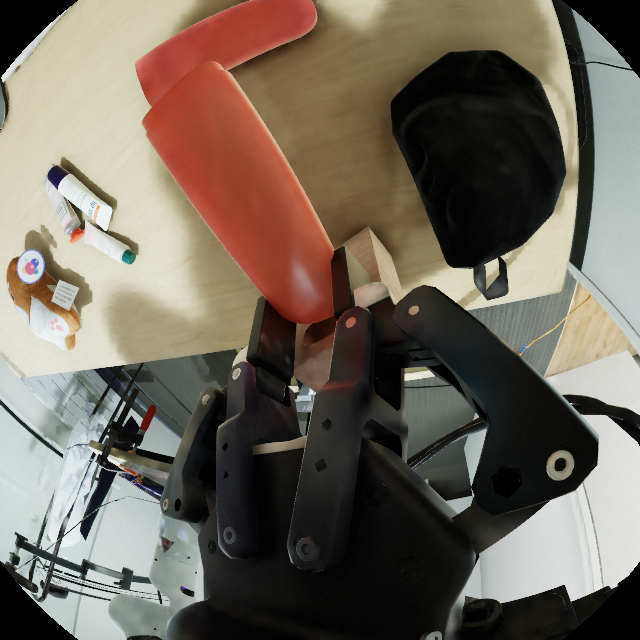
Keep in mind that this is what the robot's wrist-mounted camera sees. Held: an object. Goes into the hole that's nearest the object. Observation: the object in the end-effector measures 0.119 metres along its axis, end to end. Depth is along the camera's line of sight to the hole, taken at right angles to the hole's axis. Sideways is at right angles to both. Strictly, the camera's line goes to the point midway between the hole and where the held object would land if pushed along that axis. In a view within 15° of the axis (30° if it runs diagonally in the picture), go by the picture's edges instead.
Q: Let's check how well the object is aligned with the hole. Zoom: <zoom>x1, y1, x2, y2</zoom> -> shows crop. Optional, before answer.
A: <zoom>30, 30, 380, 380</zoom>
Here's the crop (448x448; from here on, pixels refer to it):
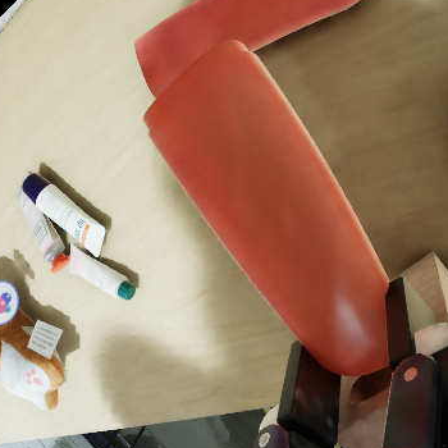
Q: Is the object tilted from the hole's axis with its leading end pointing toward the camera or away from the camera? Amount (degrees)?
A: 2° away
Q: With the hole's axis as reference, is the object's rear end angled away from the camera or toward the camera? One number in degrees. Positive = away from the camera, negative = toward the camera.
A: -2
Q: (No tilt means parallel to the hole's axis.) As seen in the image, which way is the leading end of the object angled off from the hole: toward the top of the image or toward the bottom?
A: bottom
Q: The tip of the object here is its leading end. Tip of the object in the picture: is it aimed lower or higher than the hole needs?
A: lower
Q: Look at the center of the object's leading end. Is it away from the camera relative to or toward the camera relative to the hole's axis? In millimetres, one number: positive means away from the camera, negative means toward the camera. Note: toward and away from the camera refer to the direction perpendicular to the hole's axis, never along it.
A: 4
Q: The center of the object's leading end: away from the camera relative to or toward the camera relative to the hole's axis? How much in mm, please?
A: 4 mm away
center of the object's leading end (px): [378, 365]
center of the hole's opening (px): [385, 373]
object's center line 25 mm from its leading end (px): [342, 310]
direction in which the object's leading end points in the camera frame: [0.49, 0.73, 0.47]
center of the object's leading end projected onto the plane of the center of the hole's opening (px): [382, 369]
